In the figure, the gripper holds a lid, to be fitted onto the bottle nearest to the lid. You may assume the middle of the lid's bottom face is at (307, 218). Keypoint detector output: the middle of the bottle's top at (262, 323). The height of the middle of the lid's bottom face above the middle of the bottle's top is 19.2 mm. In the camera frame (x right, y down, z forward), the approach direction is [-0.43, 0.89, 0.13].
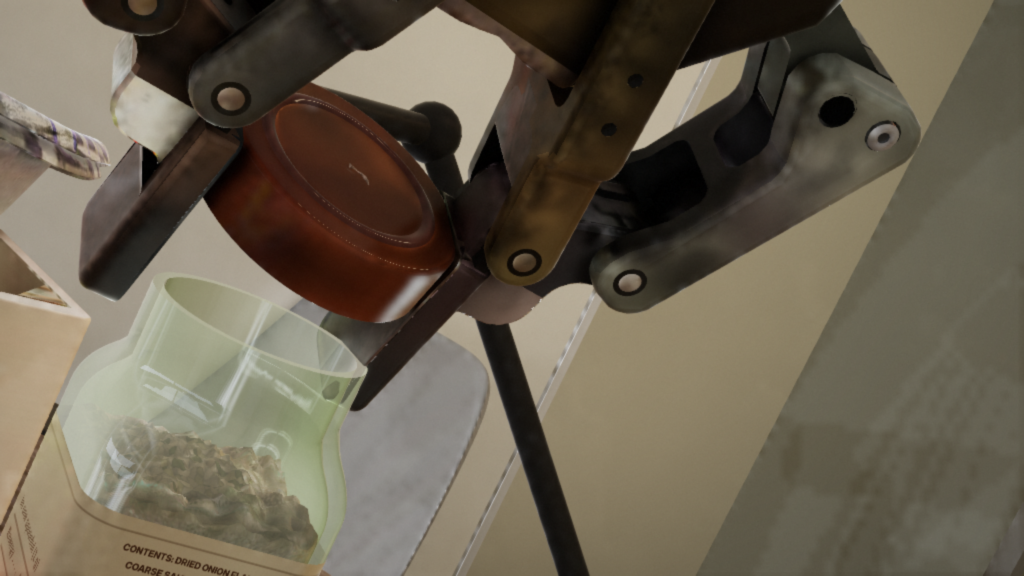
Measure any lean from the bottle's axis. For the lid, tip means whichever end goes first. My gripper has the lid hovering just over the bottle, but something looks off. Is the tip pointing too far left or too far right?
Too far left.
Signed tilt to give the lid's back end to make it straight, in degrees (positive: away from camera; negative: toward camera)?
+20°
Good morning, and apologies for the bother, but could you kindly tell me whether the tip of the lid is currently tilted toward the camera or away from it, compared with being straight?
Away
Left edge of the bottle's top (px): (153, 275)
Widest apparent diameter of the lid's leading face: 277 px
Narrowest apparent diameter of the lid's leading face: 126 px
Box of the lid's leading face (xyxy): [189, 120, 416, 323]
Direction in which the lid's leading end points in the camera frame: [-0.63, 0.66, 0.41]
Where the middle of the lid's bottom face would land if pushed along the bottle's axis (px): (259, 322)
